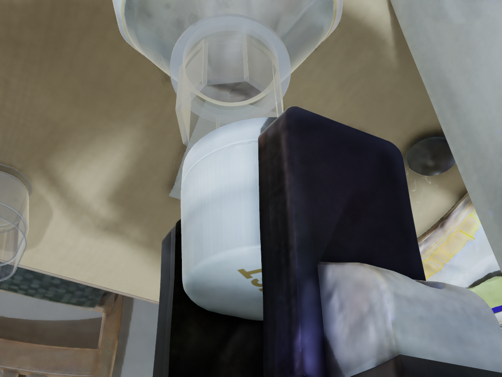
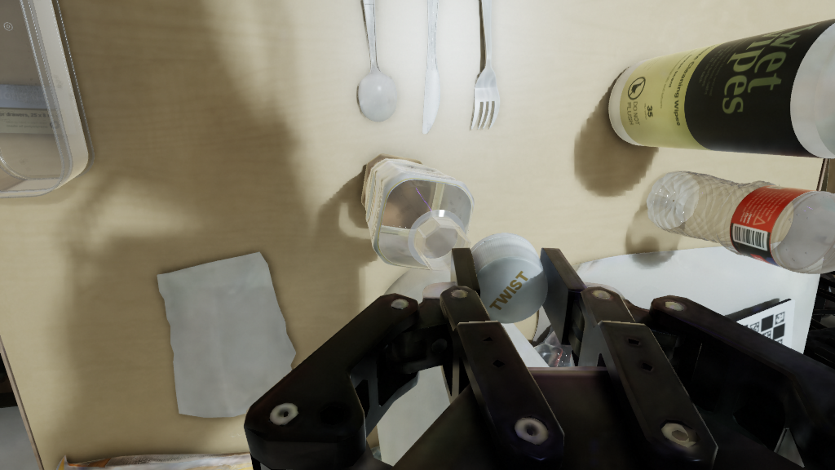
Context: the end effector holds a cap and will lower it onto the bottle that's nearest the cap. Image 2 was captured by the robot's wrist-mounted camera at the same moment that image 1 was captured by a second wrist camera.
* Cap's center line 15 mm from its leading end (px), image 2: x=506, y=283
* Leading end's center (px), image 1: x=269, y=175
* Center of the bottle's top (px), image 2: x=445, y=249
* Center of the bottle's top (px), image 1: x=231, y=122
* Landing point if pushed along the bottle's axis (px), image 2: x=476, y=244
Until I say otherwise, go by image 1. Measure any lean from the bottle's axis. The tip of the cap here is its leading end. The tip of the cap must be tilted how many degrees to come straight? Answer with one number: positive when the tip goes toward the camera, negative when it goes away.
-13°
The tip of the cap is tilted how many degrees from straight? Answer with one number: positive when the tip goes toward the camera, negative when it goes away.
+13°
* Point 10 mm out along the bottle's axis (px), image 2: x=451, y=256
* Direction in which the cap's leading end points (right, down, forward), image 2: [0.02, -0.36, 0.93]
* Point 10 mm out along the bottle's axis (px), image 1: x=232, y=150
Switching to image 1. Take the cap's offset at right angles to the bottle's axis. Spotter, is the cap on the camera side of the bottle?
Yes
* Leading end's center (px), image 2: x=500, y=266
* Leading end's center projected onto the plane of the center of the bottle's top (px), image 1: x=259, y=69
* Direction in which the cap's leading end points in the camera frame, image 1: [-0.03, -0.84, 0.54]
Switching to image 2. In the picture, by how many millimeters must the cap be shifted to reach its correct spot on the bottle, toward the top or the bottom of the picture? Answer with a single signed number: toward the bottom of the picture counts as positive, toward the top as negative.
+1.8 mm
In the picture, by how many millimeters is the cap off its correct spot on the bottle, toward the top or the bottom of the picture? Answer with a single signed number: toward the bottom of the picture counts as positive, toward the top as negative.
-1.8 mm
